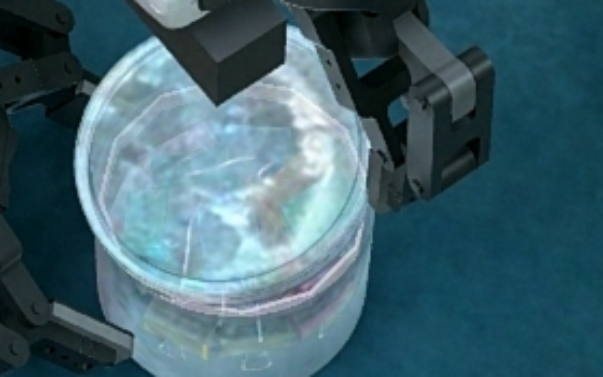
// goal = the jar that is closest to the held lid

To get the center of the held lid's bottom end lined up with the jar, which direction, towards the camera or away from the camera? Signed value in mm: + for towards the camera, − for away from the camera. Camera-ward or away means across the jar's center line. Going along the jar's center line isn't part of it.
-3.0

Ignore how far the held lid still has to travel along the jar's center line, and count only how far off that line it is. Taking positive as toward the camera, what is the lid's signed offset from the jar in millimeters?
+3.0 mm

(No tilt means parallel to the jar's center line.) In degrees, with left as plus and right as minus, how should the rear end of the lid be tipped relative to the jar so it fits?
-8°

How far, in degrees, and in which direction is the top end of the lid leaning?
8° to the left

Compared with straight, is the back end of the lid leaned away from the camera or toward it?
Toward the camera

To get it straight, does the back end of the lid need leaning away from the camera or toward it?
Away from the camera
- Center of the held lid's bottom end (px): (228, 165)
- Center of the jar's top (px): (234, 192)
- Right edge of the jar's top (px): (369, 197)
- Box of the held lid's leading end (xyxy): [81, 28, 378, 307]
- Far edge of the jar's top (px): (238, 77)
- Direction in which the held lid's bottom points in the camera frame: [0.13, 0.39, 0.91]
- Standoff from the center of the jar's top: 23.6 mm
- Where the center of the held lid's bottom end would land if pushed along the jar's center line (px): (227, 199)
